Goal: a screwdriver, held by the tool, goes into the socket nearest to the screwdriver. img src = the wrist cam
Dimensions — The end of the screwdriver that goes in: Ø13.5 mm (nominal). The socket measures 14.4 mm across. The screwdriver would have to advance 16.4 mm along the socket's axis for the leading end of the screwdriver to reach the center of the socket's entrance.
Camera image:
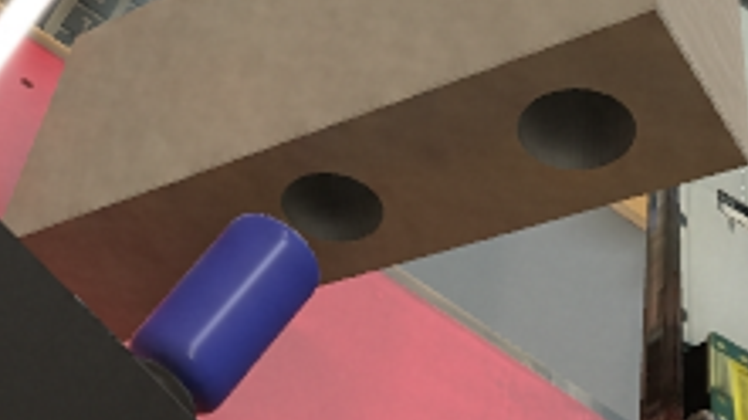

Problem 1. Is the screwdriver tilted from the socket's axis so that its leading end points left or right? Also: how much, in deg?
24° right
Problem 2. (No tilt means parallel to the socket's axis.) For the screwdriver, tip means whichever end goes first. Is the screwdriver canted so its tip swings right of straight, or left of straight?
Right
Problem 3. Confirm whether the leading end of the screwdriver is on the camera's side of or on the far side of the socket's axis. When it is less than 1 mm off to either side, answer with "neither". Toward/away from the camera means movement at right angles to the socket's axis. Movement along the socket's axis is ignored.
Camera's side
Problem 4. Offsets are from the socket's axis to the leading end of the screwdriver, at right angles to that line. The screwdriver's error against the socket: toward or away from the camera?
Toward
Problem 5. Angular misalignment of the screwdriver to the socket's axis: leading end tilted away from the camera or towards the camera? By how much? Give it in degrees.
5° towards
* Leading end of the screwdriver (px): [280, 247]
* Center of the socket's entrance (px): [332, 208]
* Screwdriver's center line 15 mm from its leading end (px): [210, 331]
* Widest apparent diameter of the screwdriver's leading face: 106 px
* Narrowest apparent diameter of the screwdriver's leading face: 53 px
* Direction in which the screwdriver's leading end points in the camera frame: [0.57, -0.63, 0.52]
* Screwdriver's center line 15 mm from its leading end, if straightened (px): [259, 345]
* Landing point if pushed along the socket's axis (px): [301, 153]
